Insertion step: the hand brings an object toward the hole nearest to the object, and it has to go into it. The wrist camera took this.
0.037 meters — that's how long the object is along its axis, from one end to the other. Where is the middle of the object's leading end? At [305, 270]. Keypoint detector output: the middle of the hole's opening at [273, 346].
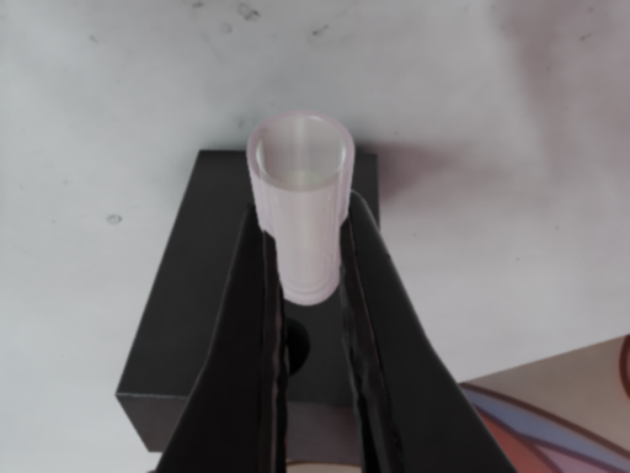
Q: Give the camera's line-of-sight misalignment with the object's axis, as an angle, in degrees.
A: 28
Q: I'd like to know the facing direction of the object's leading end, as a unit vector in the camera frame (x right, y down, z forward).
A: [0.00, 0.52, 0.85]
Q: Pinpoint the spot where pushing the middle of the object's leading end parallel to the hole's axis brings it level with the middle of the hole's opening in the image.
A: [309, 360]
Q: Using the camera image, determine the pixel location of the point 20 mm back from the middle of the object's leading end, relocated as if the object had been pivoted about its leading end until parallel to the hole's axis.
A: [301, 194]
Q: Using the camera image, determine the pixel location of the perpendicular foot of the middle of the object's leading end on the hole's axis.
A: [261, 255]
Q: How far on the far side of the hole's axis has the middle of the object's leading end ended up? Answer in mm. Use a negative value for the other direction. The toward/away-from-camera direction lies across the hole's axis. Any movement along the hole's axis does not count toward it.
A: -5.0
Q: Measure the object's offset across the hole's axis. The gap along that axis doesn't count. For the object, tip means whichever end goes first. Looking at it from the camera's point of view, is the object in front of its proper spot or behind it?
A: front
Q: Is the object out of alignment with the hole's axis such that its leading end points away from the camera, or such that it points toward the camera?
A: Away
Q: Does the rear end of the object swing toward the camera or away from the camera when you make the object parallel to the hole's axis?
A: Away
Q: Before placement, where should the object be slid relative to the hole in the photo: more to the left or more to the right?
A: It should be slid more to the left.
